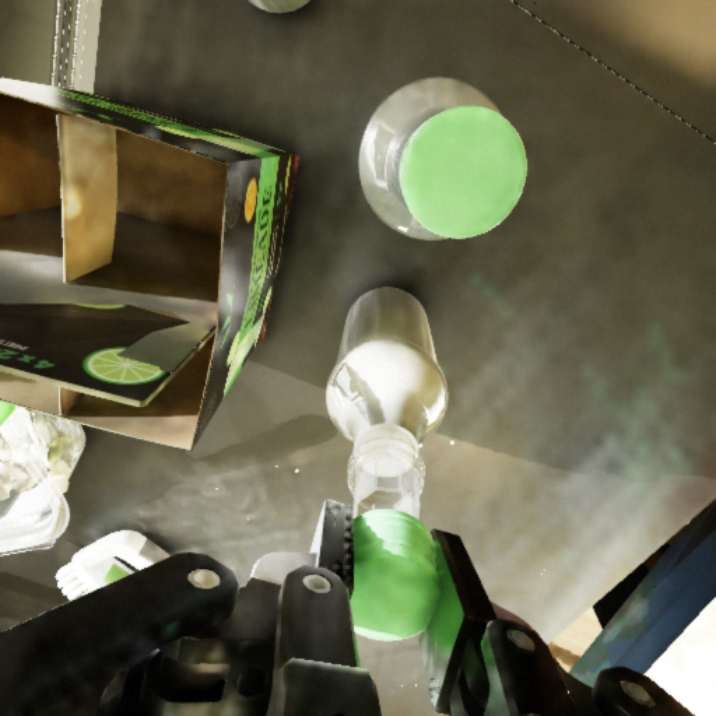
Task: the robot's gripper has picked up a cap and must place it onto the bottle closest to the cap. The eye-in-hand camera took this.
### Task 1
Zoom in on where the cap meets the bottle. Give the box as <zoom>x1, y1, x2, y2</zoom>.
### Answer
<zoom>270, 420, 480, 630</zoom>
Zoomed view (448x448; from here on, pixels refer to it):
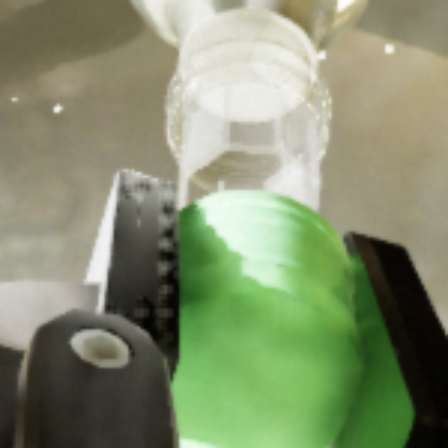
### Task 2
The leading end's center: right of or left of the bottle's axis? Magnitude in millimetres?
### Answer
Right, 0.2 mm
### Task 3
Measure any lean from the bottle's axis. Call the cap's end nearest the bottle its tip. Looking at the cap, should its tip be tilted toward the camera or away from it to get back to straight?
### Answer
toward
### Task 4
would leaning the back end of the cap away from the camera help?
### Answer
yes
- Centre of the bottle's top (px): (247, 200)
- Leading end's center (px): (248, 273)
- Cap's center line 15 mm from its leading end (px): (248, 369)
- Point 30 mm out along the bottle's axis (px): (246, 396)
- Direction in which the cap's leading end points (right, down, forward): [0.05, -0.33, 0.94]
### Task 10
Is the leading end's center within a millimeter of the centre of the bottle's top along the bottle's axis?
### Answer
No
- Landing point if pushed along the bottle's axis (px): (248, 201)
